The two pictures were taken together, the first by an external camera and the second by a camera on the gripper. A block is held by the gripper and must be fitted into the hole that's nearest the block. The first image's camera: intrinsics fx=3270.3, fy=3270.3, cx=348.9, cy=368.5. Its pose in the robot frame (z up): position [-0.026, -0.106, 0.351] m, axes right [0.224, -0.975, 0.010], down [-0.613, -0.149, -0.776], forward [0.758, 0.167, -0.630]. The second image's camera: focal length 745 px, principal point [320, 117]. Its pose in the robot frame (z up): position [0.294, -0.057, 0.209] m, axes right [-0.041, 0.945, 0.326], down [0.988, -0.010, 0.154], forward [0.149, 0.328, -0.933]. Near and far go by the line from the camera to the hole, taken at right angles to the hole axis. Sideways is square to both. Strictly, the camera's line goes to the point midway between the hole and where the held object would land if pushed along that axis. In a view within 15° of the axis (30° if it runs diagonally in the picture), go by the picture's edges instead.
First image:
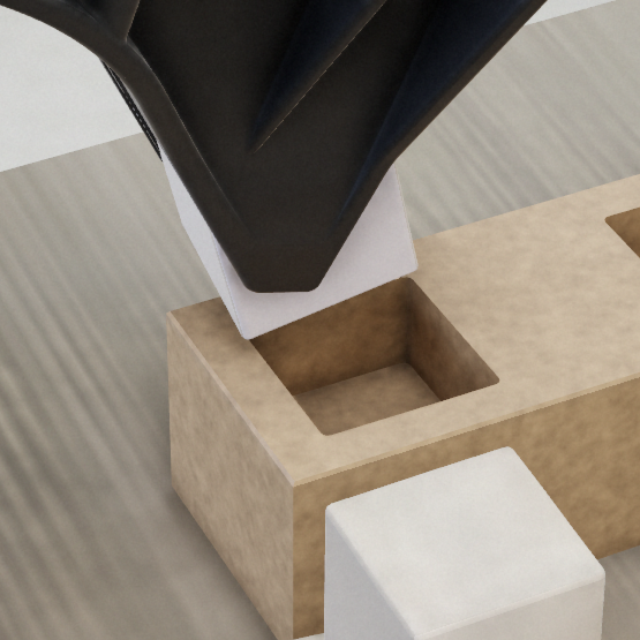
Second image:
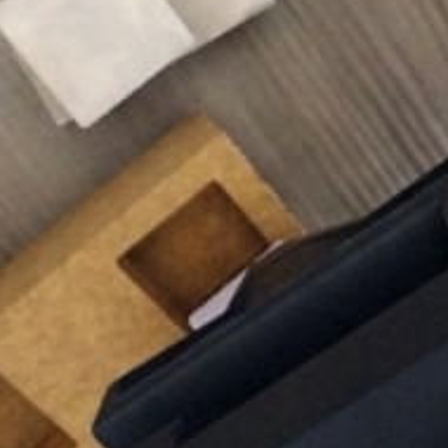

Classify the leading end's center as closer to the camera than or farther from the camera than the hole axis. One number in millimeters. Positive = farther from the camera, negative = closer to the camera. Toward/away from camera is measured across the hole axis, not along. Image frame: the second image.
19.0
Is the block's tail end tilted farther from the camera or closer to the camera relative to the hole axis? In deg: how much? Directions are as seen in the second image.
8° closer
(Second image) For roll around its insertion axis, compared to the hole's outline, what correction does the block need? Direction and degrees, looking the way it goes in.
Counterclockwise 6°
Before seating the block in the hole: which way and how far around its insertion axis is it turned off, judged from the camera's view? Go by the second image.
clockwise 6°
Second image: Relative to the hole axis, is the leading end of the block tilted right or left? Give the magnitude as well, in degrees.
13° left
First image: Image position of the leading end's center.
[298, 244]
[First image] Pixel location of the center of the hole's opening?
[369, 353]
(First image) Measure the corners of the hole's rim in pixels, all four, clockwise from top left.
[238, 325], [411, 274], [502, 382], [323, 438]
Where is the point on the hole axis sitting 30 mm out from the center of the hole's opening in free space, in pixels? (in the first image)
[371, 195]
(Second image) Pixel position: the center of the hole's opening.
[204, 262]
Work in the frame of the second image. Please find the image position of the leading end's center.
[269, 324]
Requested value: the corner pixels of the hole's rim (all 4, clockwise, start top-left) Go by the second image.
[113, 261], [215, 176], [287, 263], [193, 345]
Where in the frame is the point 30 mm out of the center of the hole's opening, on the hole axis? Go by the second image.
[230, 311]
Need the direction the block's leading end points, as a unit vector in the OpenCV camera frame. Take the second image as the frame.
[-0.45, 0.07, 0.89]
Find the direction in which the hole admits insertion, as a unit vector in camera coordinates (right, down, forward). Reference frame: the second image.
[-0.33, -0.15, 0.93]
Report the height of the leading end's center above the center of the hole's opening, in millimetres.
8.4
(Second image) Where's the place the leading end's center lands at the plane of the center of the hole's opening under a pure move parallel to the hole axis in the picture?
[260, 310]
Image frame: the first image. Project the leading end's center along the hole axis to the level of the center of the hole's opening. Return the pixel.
[298, 287]
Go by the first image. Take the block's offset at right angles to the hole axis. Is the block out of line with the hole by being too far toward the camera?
No
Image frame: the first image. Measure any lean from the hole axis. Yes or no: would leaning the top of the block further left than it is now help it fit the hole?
no
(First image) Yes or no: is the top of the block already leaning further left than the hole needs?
yes
